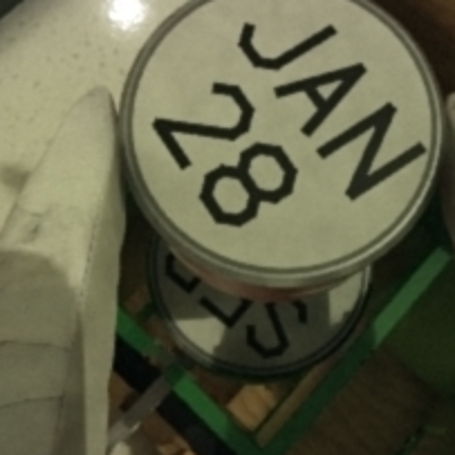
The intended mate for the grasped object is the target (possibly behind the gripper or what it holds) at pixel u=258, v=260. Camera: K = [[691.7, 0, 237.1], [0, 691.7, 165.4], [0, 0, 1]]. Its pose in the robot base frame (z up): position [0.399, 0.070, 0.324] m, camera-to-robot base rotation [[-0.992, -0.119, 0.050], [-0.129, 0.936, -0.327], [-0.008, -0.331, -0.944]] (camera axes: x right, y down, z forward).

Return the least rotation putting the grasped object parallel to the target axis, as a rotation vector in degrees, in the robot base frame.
[4, 0, 0]
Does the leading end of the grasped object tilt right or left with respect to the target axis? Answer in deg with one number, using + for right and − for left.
0
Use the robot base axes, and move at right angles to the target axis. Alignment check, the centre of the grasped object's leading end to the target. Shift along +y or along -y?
+y
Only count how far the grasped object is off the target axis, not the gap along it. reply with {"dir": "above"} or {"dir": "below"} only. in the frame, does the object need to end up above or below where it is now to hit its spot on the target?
{"dir": "below"}
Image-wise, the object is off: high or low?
High
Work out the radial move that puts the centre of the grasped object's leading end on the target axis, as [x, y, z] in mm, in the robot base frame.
[1.1, 14.5, 0.0]
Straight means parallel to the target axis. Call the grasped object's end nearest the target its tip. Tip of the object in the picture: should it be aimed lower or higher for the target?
lower
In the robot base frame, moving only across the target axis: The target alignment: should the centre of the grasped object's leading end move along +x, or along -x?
+x
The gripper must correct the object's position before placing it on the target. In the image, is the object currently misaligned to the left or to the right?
To the right
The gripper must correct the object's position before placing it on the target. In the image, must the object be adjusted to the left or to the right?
To the left
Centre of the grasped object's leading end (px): x=273, y=173
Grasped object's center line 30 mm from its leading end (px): x=279, y=130
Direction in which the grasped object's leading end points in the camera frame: [0.01, 0.26, 0.97]
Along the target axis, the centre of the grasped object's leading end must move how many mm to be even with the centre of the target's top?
Hard to tell from nearly end-on: about 11 to 29 mm. A look from the side would settle it.
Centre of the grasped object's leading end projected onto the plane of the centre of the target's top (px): x=269, y=202
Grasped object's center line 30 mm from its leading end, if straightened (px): x=280, y=118
